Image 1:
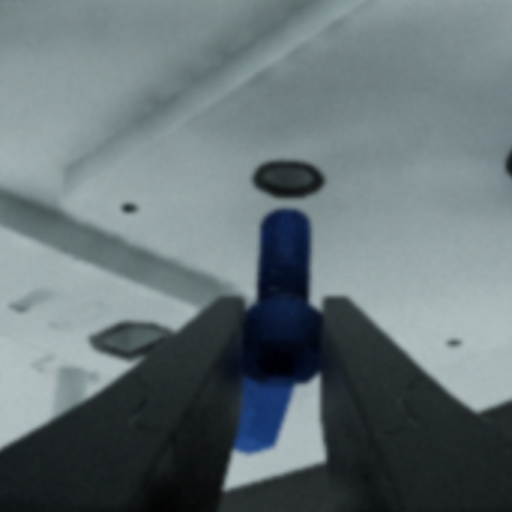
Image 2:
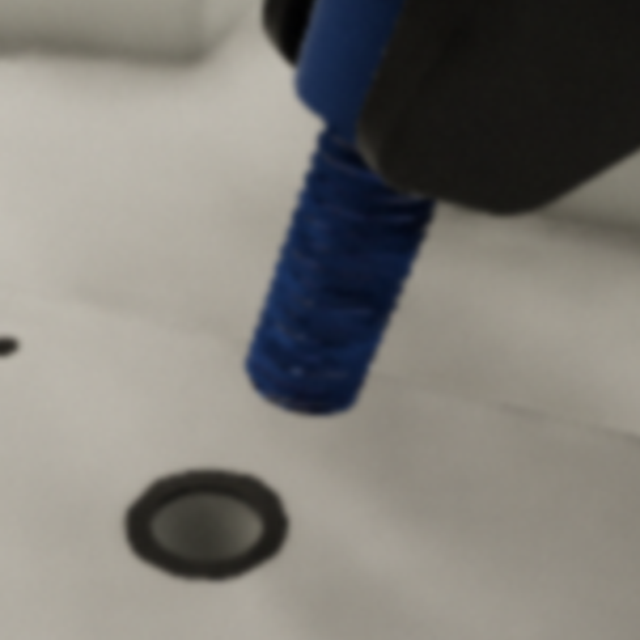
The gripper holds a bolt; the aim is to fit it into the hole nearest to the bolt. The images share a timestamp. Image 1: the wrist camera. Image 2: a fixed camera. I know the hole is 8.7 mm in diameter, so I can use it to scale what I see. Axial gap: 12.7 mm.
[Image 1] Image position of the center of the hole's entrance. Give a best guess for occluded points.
(288, 179)
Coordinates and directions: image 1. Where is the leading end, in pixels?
(285, 224)
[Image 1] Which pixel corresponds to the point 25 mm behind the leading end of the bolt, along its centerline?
(282, 346)
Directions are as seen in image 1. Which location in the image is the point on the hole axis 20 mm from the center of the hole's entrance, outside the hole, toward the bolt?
(284, 280)
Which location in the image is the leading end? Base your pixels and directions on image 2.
(299, 381)
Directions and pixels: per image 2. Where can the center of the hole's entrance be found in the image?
(206, 522)
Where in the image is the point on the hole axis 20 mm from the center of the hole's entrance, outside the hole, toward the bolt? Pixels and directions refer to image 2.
(211, 315)
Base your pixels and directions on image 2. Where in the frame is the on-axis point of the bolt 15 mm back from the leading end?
(371, 189)
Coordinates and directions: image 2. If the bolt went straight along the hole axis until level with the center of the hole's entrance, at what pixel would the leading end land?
(287, 507)
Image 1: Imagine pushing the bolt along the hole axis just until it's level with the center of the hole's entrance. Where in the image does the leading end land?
(288, 160)
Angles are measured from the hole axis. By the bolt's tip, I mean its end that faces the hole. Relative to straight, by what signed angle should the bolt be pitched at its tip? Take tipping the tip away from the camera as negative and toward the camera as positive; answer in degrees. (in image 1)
+12°
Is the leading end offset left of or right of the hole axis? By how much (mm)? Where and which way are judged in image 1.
Left, 0.1 mm
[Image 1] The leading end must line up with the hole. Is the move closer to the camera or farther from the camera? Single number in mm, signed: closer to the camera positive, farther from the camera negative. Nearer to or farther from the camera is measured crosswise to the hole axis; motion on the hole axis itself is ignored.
-6.6
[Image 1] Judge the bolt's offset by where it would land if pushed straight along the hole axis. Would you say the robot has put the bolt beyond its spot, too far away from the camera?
No
